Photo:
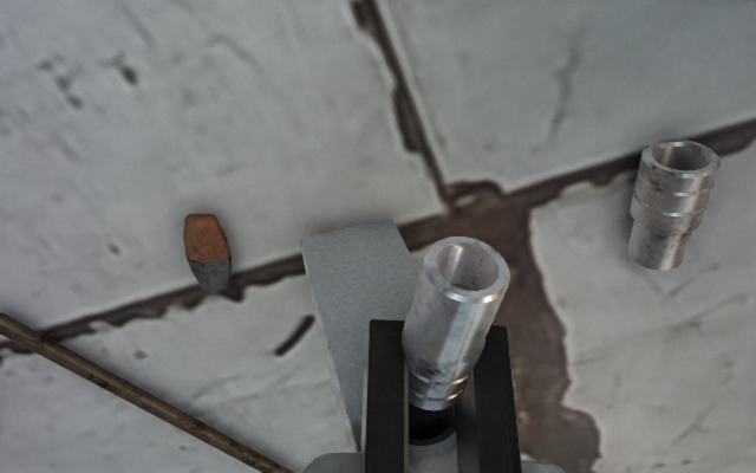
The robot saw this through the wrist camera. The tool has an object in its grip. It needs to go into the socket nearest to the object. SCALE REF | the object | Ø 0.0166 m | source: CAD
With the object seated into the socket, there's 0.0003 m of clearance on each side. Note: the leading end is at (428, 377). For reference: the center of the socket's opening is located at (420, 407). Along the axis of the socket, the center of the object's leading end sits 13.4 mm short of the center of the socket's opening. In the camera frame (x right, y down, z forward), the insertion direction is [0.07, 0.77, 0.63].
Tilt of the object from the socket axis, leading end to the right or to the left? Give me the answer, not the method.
Left
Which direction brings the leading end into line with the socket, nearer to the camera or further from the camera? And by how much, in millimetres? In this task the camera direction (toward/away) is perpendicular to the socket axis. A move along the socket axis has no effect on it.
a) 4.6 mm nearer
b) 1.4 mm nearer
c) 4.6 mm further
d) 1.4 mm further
d
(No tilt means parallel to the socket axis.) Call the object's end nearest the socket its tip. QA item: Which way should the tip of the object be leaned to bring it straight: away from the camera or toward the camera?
The tip should be leaned 7° toward the camera.
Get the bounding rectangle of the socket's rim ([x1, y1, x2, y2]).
[385, 378, 456, 439]
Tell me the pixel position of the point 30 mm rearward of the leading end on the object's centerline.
(456, 297)
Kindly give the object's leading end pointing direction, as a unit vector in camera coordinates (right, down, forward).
[-0.11, 0.68, 0.72]
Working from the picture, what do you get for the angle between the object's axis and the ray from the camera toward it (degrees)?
32°
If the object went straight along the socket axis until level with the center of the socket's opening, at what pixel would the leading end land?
(429, 412)
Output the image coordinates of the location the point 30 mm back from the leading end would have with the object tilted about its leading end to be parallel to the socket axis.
(426, 281)
